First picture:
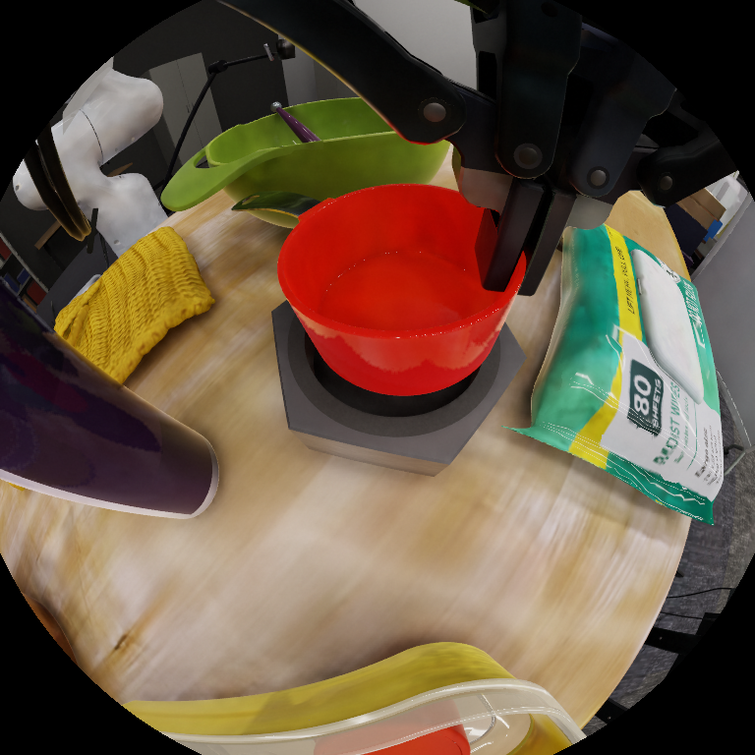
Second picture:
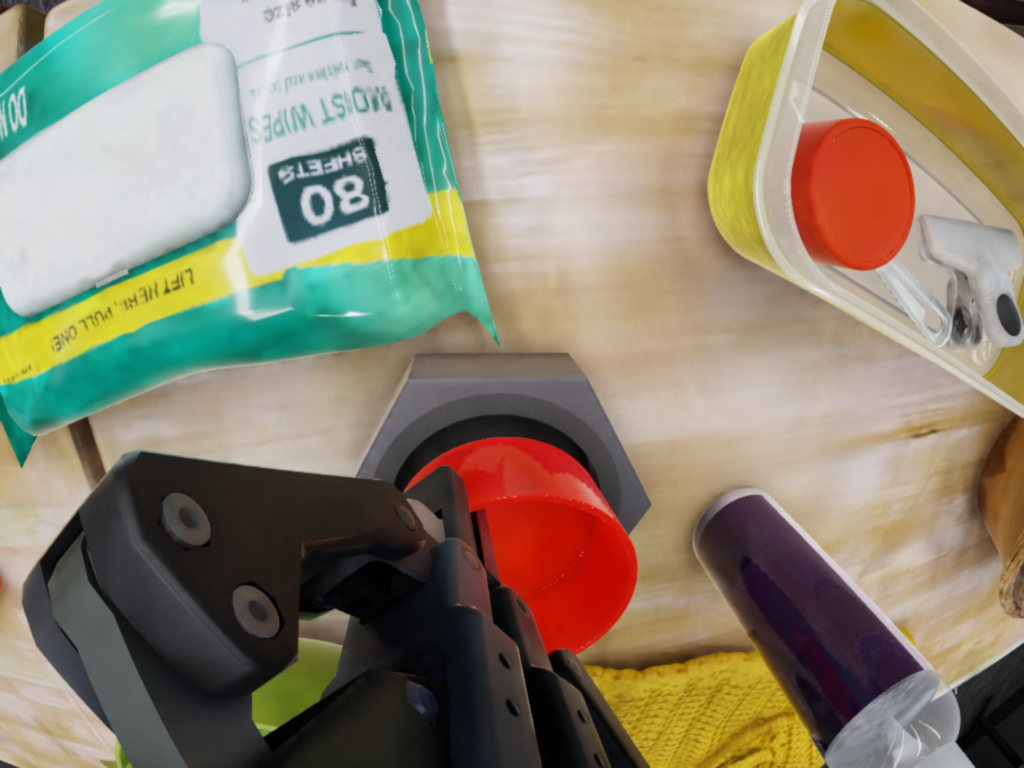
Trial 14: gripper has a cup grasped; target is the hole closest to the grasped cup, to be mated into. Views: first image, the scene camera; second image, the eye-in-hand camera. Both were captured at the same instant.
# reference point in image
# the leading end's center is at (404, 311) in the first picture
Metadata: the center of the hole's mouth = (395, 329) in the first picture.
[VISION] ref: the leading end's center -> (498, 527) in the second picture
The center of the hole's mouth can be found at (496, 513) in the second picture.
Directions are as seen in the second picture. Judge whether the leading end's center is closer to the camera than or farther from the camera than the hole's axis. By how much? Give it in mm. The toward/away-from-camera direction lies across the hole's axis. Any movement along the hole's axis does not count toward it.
3.5 mm closer
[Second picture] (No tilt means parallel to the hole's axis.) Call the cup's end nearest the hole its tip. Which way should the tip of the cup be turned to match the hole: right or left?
Right
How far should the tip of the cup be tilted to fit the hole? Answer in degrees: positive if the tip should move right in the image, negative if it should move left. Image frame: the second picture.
+4°
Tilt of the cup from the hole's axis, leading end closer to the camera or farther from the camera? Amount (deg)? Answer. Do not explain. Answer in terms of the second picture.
4° closer
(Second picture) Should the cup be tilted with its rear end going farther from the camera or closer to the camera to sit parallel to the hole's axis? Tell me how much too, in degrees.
4° closer
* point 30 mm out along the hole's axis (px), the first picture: (398, 277)
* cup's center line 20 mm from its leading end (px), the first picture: (401, 272)
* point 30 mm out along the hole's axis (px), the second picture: (503, 563)
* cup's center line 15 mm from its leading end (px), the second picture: (505, 555)
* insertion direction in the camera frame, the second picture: [-0.09, -0.31, 0.95]
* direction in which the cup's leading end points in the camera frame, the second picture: [-0.17, -0.37, 0.91]
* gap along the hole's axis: 14.3 mm
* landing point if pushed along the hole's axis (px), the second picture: (495, 505)
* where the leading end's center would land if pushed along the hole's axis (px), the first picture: (402, 333)
